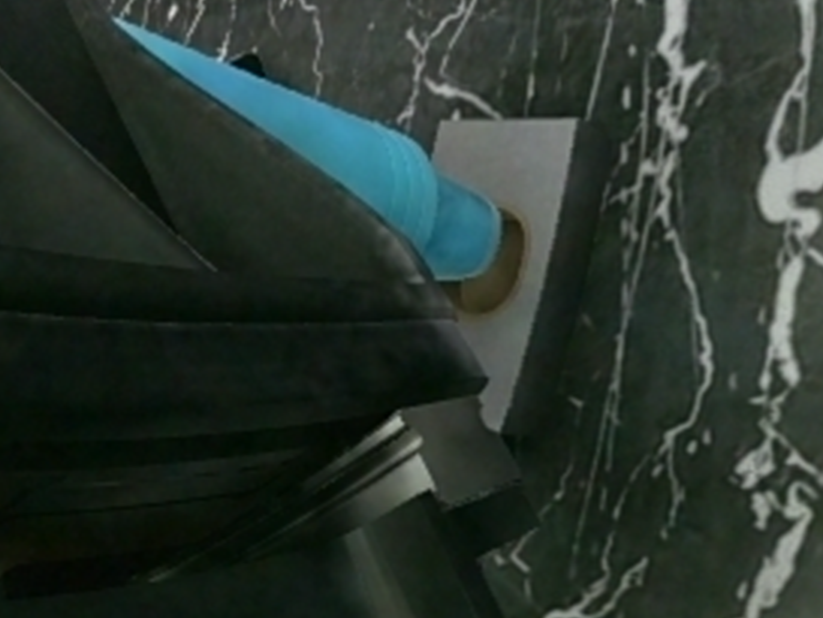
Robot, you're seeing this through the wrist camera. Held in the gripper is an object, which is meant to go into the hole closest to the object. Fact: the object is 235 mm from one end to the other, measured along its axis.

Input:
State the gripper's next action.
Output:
Tilt the object's back end 3.4° up in the image, pivoting on its leading end. Shift the object 0.43 cm down in the image and 0.60 cm away from the camera. Then push it straight in.
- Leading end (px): (475, 239)
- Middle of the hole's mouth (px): (474, 259)
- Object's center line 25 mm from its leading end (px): (407, 221)
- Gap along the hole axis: 1.17 cm
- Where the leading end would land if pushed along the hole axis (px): (500, 249)
